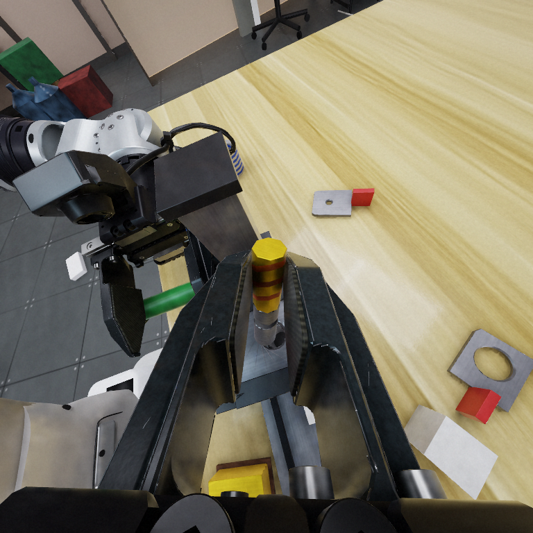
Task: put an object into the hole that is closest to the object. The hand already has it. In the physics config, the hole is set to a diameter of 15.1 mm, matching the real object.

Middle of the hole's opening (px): (272, 335)
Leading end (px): (264, 337)
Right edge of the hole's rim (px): (286, 334)
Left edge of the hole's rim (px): (259, 335)
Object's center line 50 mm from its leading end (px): (267, 278)
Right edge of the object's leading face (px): (274, 338)
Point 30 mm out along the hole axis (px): (260, 328)
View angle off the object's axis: 26 deg
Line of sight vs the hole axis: 13 deg
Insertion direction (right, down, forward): [0.22, 0.41, 0.89]
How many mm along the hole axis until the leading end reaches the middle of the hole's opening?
Hard to tell when looking along the axis: about 2 to 16 mm. A look from the side would settle it.
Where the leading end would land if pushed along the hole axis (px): (267, 338)
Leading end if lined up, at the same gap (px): (269, 333)
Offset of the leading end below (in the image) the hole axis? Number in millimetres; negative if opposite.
+2.0
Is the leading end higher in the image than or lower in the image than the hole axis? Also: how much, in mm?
Lower, 2.0 mm
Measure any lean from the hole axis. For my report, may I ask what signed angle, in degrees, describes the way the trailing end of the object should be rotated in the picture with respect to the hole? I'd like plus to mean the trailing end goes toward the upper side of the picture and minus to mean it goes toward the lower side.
-20°
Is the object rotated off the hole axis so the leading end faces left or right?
Left
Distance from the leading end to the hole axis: 3.6 mm
